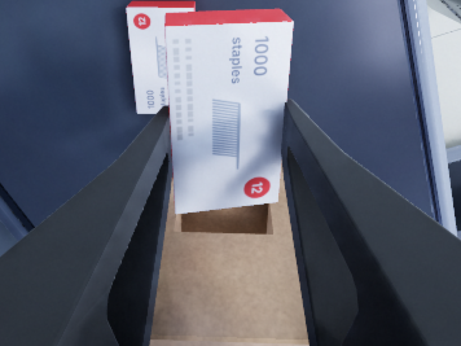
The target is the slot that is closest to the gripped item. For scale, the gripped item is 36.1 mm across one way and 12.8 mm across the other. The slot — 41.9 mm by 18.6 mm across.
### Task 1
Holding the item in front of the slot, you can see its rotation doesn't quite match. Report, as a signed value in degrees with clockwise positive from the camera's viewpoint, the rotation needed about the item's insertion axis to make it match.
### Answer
+10 degrees

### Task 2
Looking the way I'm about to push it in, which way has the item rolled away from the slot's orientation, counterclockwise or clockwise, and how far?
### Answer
Counterclockwise, 10°.

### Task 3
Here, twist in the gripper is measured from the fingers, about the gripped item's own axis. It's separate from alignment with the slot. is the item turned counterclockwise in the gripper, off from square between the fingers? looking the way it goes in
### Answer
yes

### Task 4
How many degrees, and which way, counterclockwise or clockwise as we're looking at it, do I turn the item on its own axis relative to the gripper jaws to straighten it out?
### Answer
8 degrees clockwise

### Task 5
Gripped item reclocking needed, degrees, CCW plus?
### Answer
-8°

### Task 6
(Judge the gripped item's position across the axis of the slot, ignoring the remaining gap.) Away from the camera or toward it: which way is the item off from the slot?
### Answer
toward

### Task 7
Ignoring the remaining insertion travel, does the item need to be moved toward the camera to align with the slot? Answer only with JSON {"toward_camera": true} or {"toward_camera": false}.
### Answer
{"toward_camera": false}
